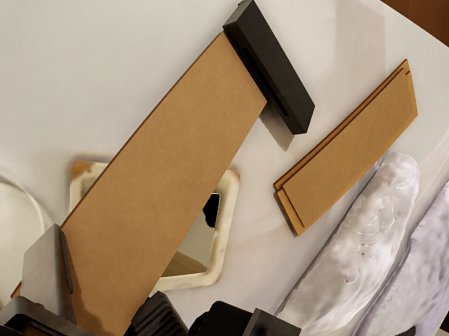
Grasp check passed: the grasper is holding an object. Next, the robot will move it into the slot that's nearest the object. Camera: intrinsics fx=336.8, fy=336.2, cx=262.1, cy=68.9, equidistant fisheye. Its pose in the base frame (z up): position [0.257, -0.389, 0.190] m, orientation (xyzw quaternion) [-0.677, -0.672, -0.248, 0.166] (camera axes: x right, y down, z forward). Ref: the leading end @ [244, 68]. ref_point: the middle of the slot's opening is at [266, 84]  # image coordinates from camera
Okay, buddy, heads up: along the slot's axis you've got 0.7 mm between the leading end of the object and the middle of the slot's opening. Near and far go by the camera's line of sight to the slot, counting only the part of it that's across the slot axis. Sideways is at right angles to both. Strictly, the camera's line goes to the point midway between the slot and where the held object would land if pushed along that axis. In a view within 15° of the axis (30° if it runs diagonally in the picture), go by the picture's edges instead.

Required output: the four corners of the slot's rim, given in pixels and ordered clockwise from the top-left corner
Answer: [241, 49], [246, 47], [289, 115], [285, 116]
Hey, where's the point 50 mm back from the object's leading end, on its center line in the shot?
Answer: [206, 121]
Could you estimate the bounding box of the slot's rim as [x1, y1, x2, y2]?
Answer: [241, 47, 289, 116]
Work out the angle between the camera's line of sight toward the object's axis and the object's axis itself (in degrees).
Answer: 50.6 degrees
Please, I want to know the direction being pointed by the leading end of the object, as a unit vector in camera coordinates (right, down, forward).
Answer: [0.42, -0.63, 0.66]
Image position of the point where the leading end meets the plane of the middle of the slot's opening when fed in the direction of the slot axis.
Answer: [245, 68]
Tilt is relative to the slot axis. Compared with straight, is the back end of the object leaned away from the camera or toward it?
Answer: Away from the camera
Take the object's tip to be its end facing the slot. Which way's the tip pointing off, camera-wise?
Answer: Toward the camera.
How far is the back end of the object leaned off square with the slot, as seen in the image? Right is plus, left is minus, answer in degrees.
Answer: -4.2°
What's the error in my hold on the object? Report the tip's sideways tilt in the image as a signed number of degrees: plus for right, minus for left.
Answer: 4.2°
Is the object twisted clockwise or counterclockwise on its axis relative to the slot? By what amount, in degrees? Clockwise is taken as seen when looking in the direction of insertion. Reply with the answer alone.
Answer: clockwise, 1.1 degrees
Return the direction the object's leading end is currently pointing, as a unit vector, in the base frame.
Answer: [-0.56, 0.74, -0.38]
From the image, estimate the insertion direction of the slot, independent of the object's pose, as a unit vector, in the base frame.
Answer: [-0.53, 0.70, -0.48]
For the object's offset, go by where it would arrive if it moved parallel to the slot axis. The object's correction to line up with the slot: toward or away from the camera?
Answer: Away
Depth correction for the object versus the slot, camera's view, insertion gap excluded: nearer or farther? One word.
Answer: farther
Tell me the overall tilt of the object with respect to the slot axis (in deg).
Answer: 6.7 degrees
